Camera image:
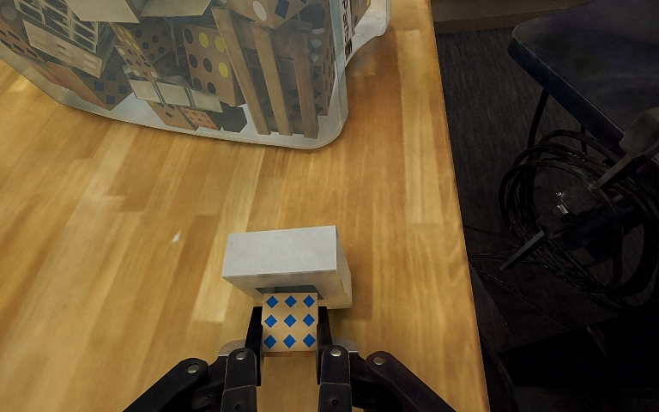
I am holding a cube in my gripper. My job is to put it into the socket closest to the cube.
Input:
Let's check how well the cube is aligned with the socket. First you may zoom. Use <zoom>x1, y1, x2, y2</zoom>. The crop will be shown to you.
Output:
<zoom>220, 260, 340, 380</zoom>
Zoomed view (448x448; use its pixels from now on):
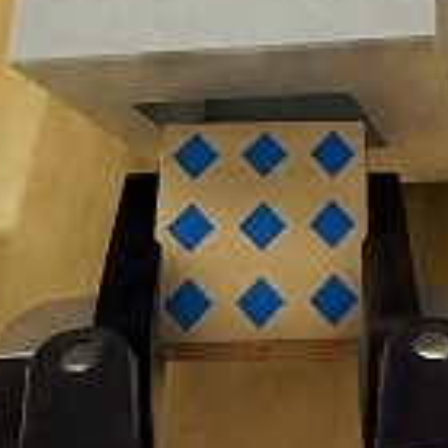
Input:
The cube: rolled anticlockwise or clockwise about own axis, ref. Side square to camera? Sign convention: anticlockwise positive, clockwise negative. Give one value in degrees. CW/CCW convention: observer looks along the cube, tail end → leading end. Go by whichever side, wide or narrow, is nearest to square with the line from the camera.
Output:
+1
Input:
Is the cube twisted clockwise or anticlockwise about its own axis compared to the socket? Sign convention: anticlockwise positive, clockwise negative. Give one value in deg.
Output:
-14
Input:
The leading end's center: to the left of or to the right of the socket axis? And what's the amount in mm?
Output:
right, 0.2 mm
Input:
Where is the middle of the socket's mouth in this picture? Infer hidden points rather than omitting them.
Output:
(267, 127)
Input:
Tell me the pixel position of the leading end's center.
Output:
(267, 141)
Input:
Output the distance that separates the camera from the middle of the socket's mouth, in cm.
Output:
19.3 cm
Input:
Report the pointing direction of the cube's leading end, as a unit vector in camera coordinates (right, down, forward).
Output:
[-0.01, -0.86, 0.50]
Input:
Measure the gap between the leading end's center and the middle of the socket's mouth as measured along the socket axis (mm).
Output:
2.2 mm
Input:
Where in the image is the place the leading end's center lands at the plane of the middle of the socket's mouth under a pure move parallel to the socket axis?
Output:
(268, 127)
